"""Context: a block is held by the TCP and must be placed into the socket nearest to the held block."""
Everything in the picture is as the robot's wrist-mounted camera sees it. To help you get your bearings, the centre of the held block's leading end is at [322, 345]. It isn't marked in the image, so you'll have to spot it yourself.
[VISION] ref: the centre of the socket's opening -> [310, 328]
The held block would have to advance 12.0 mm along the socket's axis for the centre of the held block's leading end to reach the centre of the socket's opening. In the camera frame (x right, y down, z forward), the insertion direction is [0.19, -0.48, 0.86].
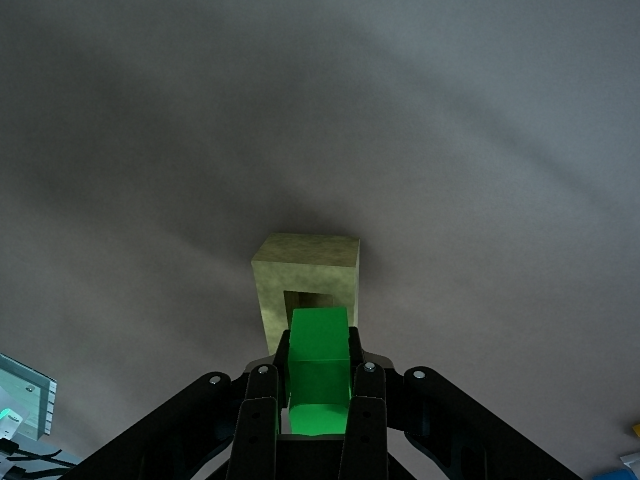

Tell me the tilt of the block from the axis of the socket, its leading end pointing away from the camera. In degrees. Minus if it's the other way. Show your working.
Leading end at [322, 345]
50 mm back along its center line: [322, 427]
If it were straight, that would be at [304, 426]
The difference has a component of 2.7 px nearer to the camera
At about 1.08 px/mm, that's 2.7 / 1.08 = 2.5 mm
Its tail end leans asin(2.5 / 50) = 3° that way, so its leading end points further from the camera
=> 3

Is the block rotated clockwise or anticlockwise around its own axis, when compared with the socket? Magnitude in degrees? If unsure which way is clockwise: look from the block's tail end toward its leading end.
anticlockwise, 1°

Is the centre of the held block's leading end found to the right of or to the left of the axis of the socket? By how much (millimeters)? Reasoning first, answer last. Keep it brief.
Leading end at [322, 345], socket at [310, 328]
Gap along the axis ≈ 12.0 mm
Pushed straight in, it lands at [325, 330]
Its miss has a component of 15.1 px to the right
Scale that way ≈ 1.47 px/mm
Offset = 15.1 / 1.47 = 10.3 mm
=> right, 10.3 mm

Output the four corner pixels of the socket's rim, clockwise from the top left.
[283, 290], [332, 294], [334, 362], [292, 357]

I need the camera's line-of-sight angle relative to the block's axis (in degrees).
49°
